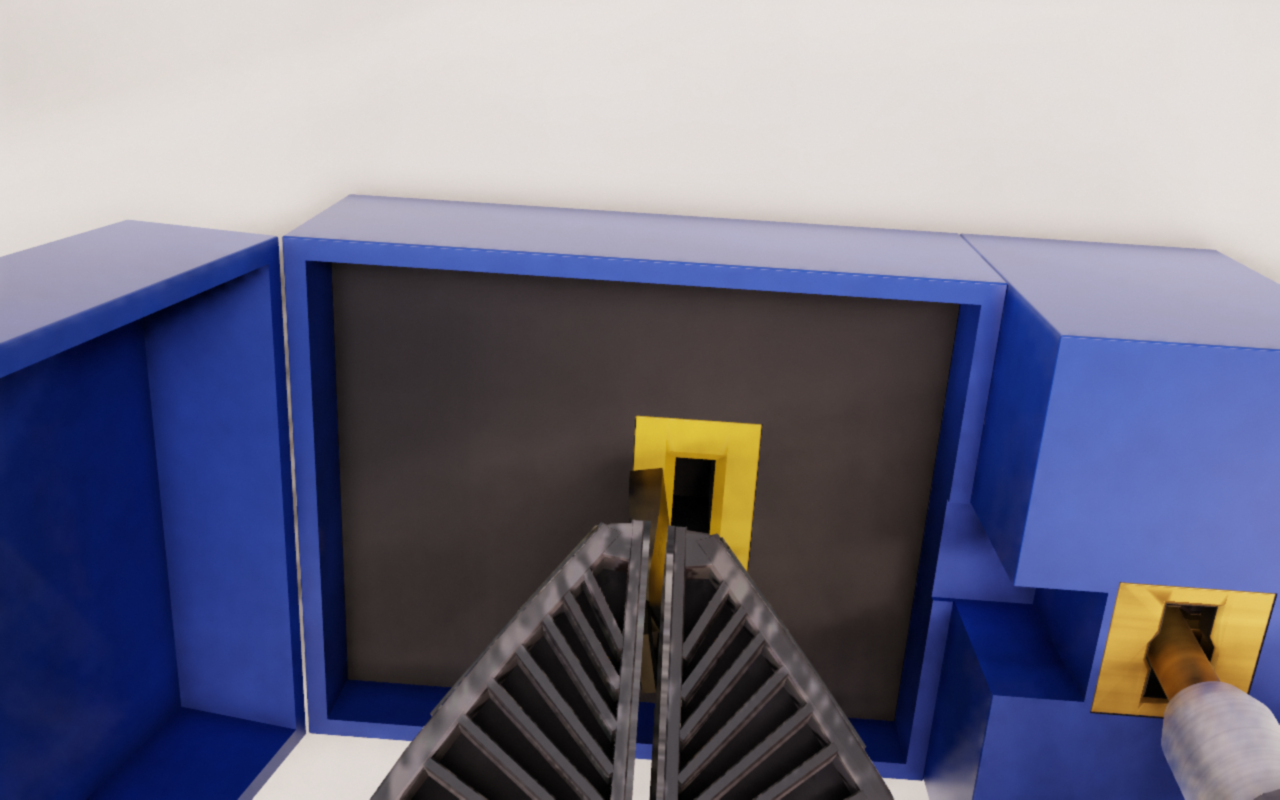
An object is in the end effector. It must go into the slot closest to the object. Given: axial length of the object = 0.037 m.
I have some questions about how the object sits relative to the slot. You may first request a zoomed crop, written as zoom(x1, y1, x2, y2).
zoom(440, 280, 850, 690)
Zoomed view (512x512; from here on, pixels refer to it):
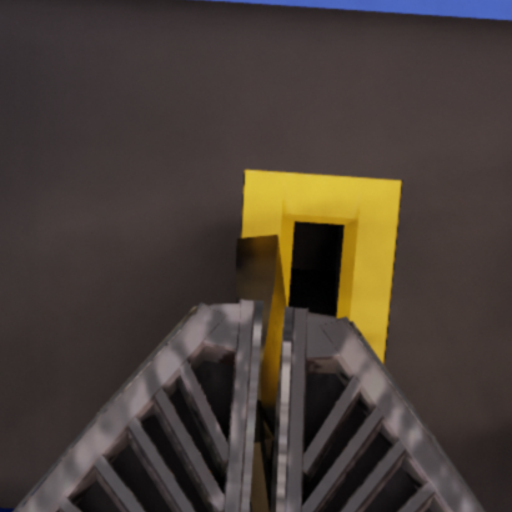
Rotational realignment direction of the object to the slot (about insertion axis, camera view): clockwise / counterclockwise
clockwise
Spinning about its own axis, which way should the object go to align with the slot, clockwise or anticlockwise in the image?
It should go clockwise.
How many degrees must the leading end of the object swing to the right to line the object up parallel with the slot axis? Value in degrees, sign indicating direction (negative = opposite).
1
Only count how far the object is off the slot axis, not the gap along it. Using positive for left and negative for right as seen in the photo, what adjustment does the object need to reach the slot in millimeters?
-6 mm
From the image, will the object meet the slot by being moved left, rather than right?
No
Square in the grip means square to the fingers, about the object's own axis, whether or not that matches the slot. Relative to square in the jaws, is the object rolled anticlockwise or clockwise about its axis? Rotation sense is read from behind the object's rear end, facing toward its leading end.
anticlockwise
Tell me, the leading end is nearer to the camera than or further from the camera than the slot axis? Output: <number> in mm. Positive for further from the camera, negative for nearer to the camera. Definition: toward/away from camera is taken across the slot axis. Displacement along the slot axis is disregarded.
-5
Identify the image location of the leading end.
[263, 284]
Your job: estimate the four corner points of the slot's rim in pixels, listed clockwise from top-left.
[286, 218], [353, 223], [343, 337], [278, 332]
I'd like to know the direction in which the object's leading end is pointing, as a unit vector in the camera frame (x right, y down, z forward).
[0.02, -0.34, 0.94]
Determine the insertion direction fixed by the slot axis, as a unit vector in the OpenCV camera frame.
[0.05, -0.35, 0.94]
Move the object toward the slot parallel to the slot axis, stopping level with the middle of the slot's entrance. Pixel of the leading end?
[268, 237]
